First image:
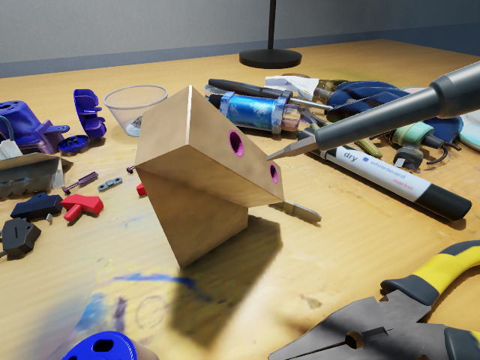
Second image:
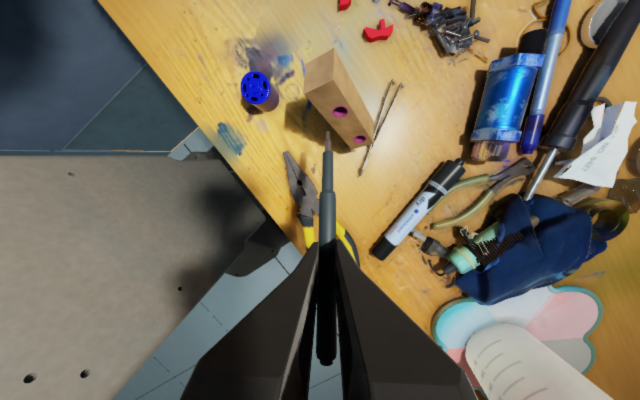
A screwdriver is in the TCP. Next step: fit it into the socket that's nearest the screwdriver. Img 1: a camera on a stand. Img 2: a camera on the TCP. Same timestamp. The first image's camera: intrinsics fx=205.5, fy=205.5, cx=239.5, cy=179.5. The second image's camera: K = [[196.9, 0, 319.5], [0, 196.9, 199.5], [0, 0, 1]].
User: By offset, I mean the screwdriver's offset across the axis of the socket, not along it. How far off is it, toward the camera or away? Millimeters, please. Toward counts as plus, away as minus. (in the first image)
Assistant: +4.5 mm
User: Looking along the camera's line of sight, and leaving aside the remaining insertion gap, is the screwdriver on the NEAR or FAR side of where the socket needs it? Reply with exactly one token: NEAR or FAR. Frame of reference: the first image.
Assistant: NEAR
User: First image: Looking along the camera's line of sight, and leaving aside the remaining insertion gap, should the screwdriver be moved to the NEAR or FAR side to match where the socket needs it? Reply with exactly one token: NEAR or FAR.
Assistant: FAR
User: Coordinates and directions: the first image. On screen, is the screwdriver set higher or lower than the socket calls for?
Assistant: lower
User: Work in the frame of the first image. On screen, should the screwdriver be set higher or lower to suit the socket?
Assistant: higher
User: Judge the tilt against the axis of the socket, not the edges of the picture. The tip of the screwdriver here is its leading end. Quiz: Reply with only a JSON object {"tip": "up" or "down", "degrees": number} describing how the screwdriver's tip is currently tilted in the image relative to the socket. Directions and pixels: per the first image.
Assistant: {"tip": "down", "degrees": 2}
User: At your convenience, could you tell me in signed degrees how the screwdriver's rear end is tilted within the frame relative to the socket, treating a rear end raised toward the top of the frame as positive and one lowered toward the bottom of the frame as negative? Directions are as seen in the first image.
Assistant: +2°
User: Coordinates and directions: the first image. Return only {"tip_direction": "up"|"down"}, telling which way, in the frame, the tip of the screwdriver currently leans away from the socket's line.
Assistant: {"tip_direction": "down"}
